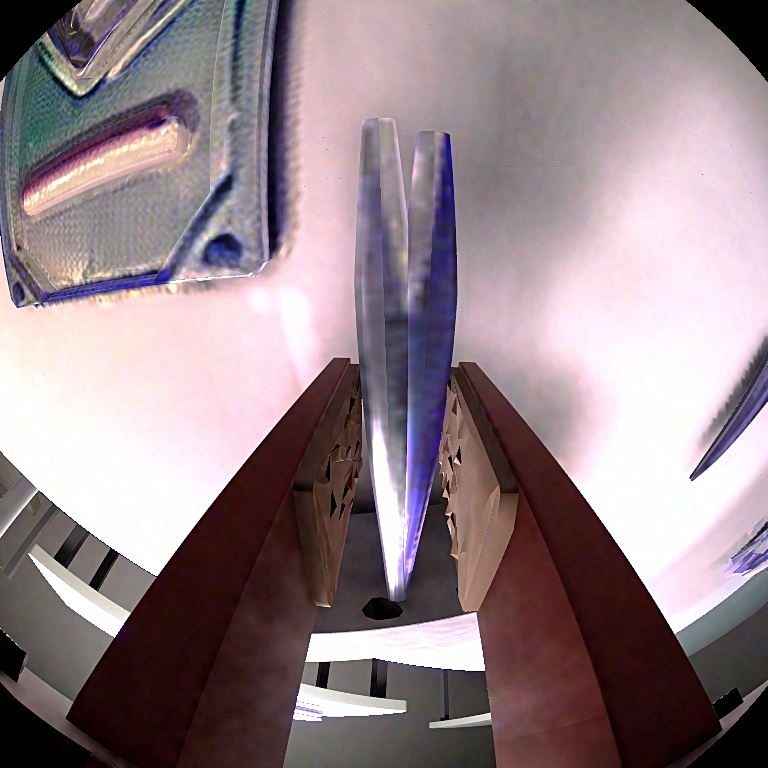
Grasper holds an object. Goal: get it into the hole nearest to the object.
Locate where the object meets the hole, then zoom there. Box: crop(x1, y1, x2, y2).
crop(360, 540, 470, 650)
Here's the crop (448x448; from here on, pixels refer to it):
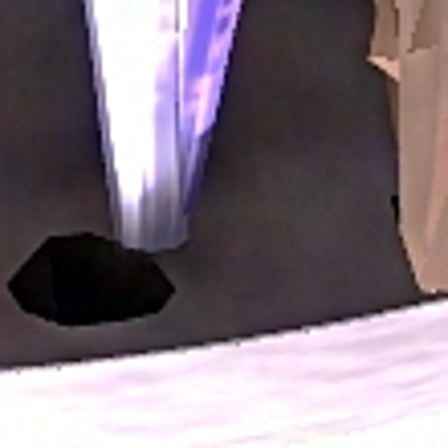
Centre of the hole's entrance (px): (89,278)
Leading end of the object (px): (151,236)
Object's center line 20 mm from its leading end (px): (157,104)
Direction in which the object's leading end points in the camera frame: [0.01, 0.91, 0.41]
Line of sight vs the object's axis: 30°
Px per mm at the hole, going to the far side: 10.7
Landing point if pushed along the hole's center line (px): (151,237)
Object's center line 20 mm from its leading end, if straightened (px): (156,121)

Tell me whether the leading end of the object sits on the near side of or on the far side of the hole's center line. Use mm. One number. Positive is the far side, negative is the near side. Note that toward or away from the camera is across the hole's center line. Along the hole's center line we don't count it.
4

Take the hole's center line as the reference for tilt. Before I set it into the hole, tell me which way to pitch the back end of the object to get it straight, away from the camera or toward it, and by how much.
Toward the camera by 4°

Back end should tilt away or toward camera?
toward
